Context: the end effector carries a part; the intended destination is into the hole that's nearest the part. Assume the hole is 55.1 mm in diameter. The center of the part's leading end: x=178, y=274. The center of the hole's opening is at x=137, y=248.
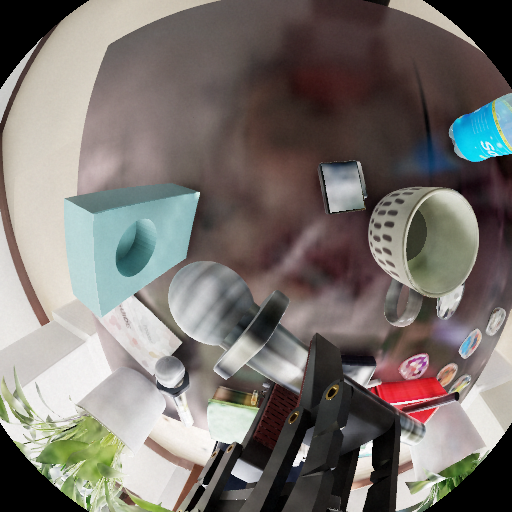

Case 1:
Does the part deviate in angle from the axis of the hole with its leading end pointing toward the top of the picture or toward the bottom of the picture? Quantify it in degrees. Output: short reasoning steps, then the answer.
Leading end at x=178, y=274
50 mm back along its center line: x=232, y=320
If it were straight, that would be at x=242, y=304
The difference has a component of 19.5 px toward the bottom of the picture
At about 1.47 px/mm, that's 19.5 / 1.47 = 13.3 mm
Its back end leans asin(13.3 / 50) = 15° that way, so its leading end points toward the top of the picture
Answer: 15° up
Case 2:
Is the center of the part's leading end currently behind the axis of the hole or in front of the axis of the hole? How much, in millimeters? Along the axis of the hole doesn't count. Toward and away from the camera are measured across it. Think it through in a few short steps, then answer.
Leading end at x=178, y=274, hole at x=137, y=248
Gap along the axis ≈ 55.9 mm
Pushed straight in, it lands at x=124, y=246
Its miss has a component of 12.4 px toward the viewer
Scale that way ≈ 0.69 px/mm
Offset = 12.4 / 0.69 = 18.0 mm
Answer: 18.0 mm in front
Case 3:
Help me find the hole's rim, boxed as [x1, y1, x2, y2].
[115, 218, 156, 277]
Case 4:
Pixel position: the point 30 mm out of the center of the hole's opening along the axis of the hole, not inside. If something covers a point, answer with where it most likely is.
x=163, y=261
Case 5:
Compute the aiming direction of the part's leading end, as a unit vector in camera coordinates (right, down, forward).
[-0.79, -0.61, 0.11]
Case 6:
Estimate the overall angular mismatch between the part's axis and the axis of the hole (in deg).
16
